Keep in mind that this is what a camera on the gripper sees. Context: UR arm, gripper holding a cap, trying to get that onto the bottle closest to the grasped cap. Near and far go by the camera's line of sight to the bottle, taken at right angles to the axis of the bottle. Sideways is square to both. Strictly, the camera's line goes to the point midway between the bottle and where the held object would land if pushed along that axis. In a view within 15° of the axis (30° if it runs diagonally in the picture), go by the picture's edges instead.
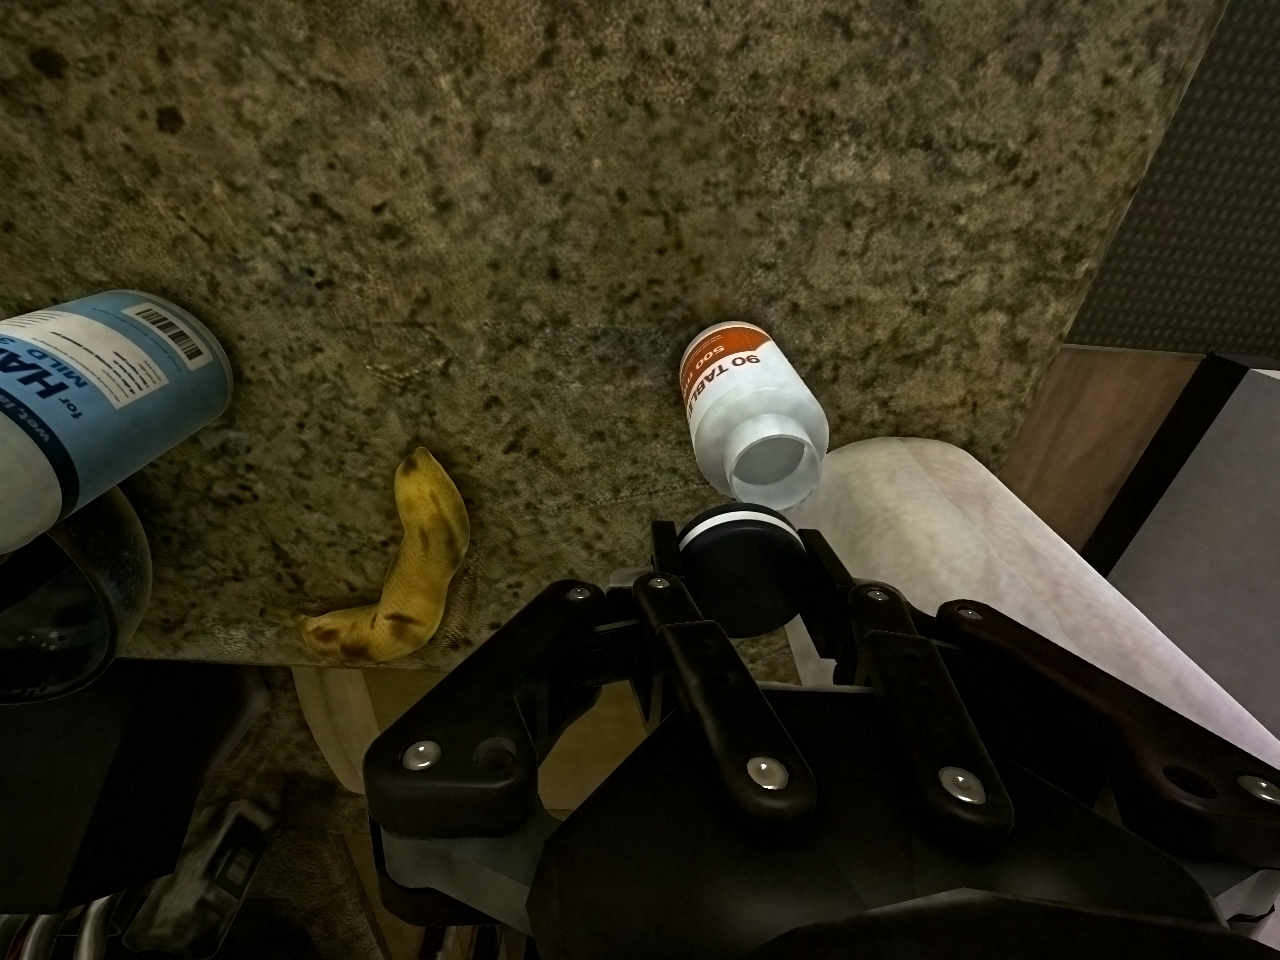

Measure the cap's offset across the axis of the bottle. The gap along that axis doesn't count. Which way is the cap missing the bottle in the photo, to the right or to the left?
It's missing it to the left.

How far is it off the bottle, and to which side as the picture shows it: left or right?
20 mm to the left

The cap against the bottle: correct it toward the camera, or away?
toward the camera

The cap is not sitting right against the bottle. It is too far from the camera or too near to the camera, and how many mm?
Too far from the camera, by 4 mm.

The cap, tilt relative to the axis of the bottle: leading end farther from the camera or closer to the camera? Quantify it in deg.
4° farther

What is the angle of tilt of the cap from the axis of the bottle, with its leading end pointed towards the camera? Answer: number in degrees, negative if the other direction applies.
-4
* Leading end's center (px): x=736, y=558
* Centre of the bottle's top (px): x=775, y=475
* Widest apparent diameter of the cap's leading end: 132 px
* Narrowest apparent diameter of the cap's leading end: 106 px
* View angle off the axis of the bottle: 34°
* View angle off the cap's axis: 37°
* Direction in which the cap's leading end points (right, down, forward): [0.01, -0.46, 0.89]
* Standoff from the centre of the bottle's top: 30 mm
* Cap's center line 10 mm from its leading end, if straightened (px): x=741, y=580
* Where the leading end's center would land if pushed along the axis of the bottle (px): x=722, y=503
